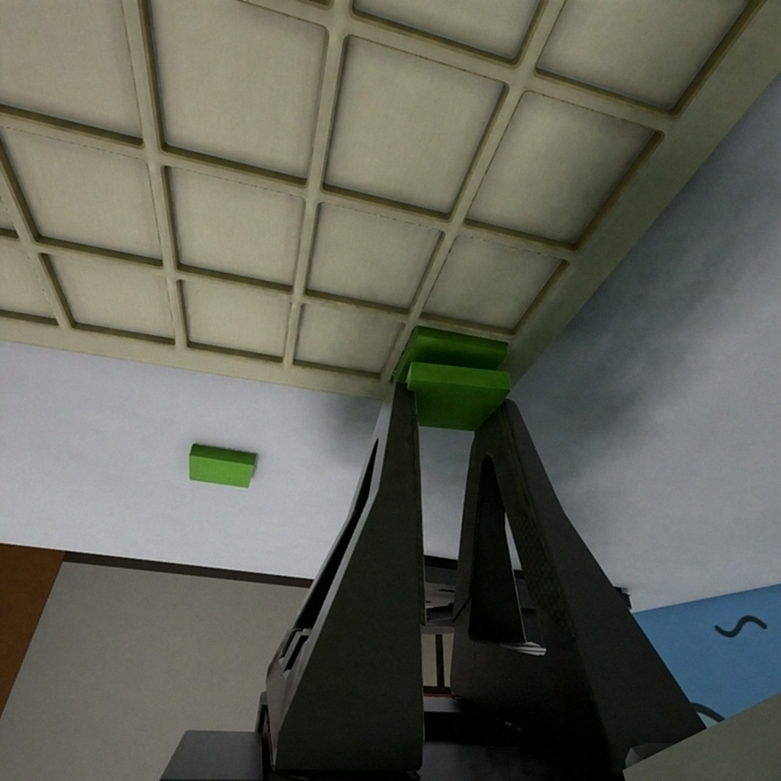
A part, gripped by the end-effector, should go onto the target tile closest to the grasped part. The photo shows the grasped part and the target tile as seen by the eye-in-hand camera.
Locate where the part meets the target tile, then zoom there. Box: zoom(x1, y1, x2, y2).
zoom(370, 240, 570, 440)
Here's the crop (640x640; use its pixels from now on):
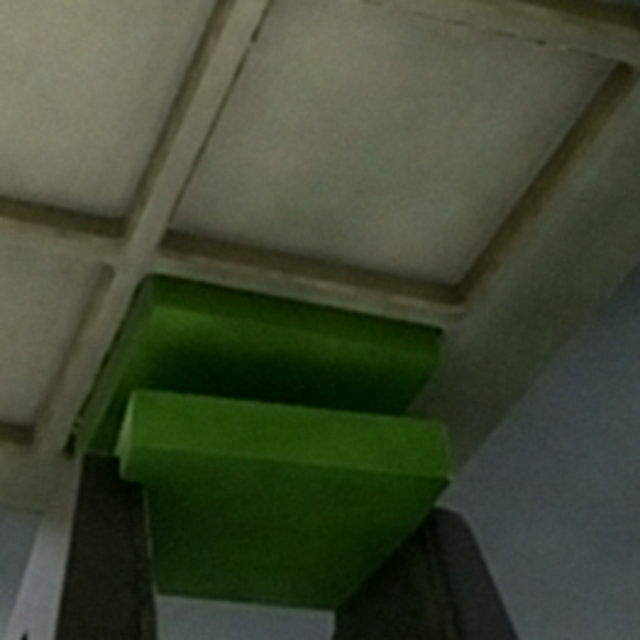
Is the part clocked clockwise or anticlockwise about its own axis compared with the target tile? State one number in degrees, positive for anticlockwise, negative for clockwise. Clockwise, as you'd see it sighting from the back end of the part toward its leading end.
7.7
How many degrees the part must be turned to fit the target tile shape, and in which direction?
7.7° clockwise
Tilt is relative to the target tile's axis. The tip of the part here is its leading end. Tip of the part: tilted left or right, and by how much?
Right by 2.4°
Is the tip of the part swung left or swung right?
It's swung right.
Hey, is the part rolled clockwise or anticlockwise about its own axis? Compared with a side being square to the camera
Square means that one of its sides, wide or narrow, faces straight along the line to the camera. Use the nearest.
Clockwise
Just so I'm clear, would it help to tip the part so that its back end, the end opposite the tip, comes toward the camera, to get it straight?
Yes
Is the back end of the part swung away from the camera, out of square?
Yes
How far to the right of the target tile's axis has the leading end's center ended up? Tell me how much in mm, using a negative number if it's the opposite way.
0.2
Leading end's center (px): [255, 483]
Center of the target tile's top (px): [248, 423]
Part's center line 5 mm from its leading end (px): [255, 534]
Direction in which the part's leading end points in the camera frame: [0.05, -0.86, 0.50]
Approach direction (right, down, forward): [0.02, -0.82, 0.57]
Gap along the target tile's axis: 6.4 mm
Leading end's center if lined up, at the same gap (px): [252, 483]
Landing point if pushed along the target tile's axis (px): [251, 423]
